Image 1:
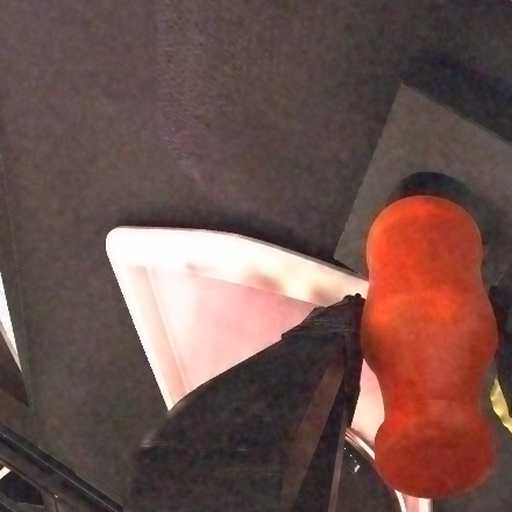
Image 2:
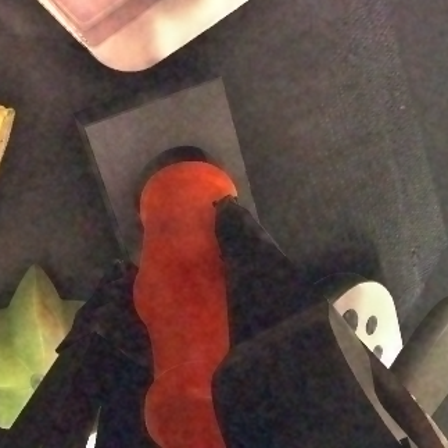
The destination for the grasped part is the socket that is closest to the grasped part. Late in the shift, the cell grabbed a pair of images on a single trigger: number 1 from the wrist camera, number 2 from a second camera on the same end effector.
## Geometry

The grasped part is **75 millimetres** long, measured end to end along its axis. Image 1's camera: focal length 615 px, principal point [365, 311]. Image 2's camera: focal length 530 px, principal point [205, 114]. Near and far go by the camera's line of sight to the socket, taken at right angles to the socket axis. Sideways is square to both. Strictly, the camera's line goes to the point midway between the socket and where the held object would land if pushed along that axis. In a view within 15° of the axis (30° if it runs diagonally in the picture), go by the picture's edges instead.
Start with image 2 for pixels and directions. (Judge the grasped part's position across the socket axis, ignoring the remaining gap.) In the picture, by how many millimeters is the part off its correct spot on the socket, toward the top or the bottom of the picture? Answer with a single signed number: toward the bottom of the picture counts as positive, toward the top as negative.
-1 mm

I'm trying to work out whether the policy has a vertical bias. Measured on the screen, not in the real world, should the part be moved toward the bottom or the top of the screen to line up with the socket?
Bottom

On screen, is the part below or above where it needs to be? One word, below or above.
above

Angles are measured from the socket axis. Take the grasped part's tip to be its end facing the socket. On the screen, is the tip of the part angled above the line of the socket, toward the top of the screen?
Yes

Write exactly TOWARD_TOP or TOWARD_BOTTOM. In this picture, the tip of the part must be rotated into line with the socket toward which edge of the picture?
TOWARD_BOTTOM

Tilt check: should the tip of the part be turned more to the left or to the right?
left

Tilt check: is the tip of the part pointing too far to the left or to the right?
right

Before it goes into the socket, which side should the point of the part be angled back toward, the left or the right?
It should be angled back toward the left.
